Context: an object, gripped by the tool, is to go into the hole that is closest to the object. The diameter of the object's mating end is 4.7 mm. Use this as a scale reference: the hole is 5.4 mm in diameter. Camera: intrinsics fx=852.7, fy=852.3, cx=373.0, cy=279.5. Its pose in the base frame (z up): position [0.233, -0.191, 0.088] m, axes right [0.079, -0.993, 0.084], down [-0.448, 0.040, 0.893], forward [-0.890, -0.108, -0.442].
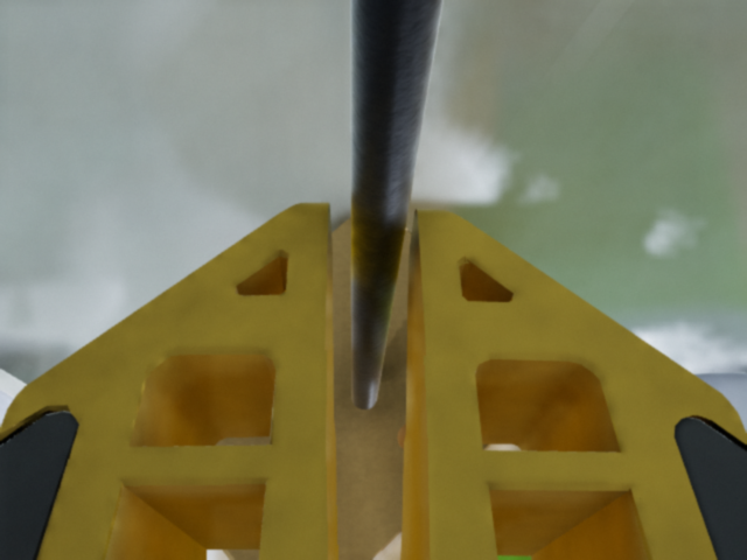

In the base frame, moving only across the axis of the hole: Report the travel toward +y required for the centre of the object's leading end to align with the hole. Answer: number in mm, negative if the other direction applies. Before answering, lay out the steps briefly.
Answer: Move to the right ≈ 5.7 mm, along [0.19, -0.95, -0.23]
Move further from the camera ≈ -8.6 mm, along [-0.05, 0.23, -0.97]
y: 5.7 × -0.95 + -8.6 × 0.23 = -7.4 mm
Final answer: -7.4
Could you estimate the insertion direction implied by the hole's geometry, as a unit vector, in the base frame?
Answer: [-0.98, -0.20, 0.00]
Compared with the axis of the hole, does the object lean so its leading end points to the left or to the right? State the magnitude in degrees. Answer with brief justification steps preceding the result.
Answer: Leading end at (364, 398)
50 mm back along its center line: (373, 279)
If it were straight, that would be at (310, 269)
The difference has a component of 55.9 px to the right
At about 8.5 px/mm, that's 55.9 / 8.5 = 6.6 mm
Its back end leans asin(6.6 / 50) = 8° that way, so its leading end points to the left
Final answer: 8° left
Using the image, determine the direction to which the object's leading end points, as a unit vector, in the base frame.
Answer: [-1.00, -0.05, -0.04]
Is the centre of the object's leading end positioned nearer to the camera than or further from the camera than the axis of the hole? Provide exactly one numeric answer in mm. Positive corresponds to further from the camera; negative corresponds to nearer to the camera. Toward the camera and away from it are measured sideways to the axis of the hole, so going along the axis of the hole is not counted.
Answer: 8.6
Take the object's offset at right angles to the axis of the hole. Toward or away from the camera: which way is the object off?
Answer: Away from the camera
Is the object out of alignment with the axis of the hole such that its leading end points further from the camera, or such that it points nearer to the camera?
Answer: Further
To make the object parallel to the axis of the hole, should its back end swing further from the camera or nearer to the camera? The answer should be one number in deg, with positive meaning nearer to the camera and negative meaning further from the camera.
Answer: -4
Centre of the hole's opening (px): (413, 437)
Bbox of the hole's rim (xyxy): [397, 421, 429, 453]
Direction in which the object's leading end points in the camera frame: [-0.03, 0.41, 0.91]
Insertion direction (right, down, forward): [0.12, 0.43, 0.89]
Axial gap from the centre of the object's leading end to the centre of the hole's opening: 2.3 mm
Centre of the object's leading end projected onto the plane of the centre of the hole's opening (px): (365, 402)
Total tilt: 9°
